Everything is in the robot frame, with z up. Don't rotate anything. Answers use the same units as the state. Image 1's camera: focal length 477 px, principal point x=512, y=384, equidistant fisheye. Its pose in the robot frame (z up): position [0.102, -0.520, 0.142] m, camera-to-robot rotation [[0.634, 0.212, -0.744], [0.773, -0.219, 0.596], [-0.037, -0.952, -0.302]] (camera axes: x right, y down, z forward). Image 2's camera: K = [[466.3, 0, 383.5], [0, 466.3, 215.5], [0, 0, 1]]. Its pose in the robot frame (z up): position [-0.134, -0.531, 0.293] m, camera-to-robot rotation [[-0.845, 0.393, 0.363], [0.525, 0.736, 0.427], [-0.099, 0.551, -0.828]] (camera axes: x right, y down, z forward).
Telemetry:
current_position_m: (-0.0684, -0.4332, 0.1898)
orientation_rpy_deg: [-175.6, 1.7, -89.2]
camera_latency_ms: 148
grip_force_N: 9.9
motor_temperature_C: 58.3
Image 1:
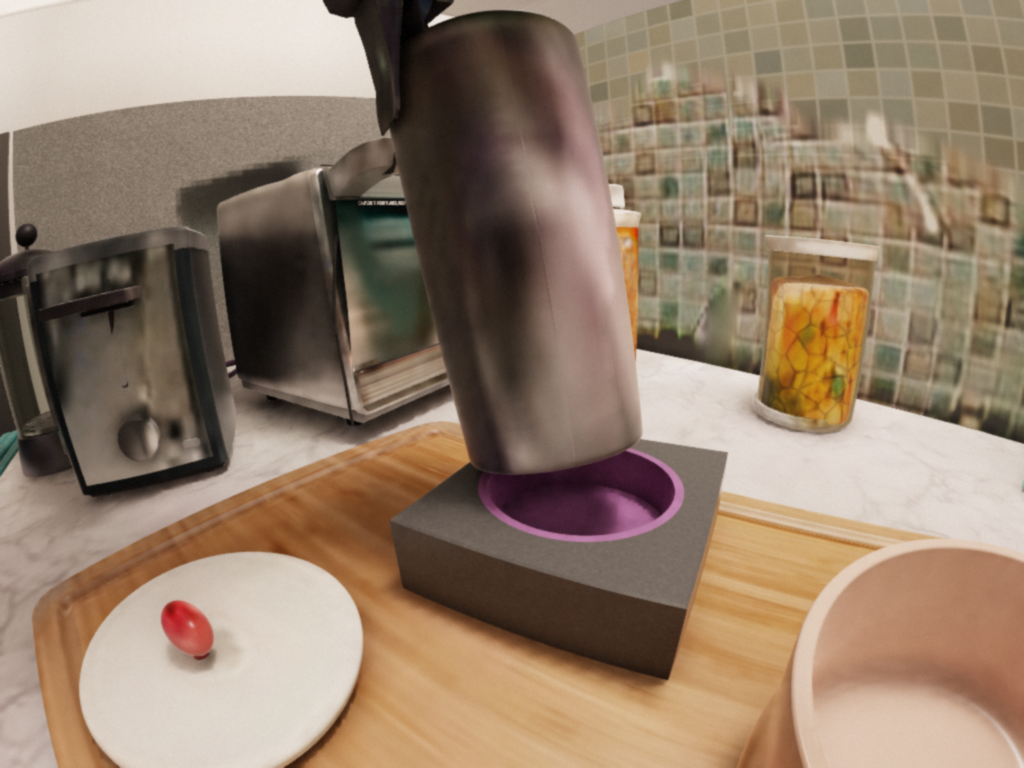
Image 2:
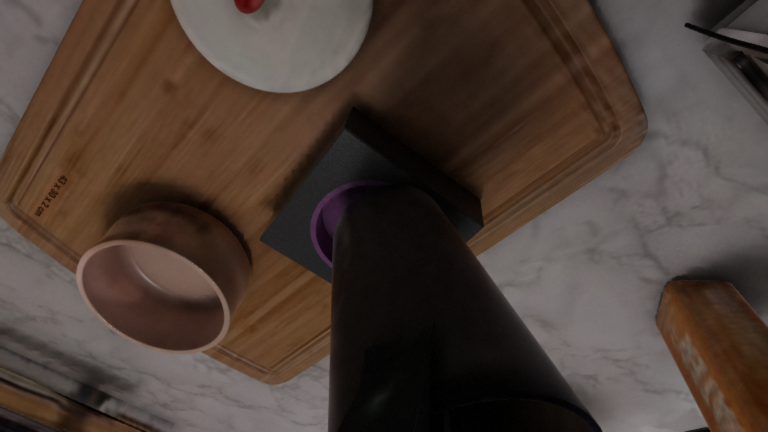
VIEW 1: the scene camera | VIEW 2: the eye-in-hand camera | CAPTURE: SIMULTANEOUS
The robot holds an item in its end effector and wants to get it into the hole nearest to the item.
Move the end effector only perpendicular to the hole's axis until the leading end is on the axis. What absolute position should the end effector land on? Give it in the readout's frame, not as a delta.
(-0.0535, -0.4340, 0.1898)
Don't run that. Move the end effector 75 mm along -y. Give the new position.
(-0.0684, -0.5082, 0.1898)
